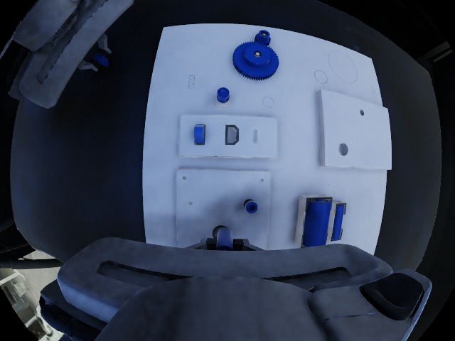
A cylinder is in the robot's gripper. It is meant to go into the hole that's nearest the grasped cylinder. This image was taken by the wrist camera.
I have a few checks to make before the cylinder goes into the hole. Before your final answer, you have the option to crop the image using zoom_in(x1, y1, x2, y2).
zoom_in(160, 180, 260, 280)
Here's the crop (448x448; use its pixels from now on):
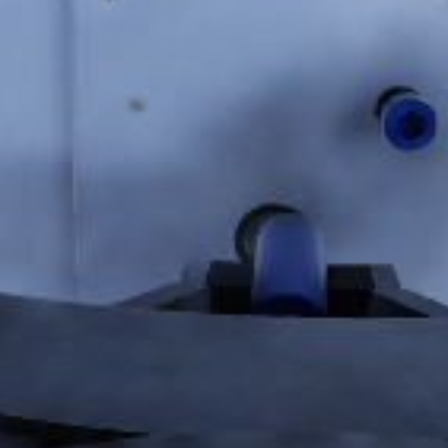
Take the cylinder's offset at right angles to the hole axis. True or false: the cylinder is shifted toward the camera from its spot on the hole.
True
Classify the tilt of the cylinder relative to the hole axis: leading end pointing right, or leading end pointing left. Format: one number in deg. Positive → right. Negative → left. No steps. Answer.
0
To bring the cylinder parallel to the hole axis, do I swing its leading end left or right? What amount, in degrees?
0°
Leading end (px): (289, 240)
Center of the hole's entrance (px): (275, 242)
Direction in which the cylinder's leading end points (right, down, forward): [-0.01, -0.01, 1.00]
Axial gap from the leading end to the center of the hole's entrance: 8.2 mm
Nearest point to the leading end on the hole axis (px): (274, 253)
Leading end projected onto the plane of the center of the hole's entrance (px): (289, 229)
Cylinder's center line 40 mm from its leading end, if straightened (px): (290, 309)
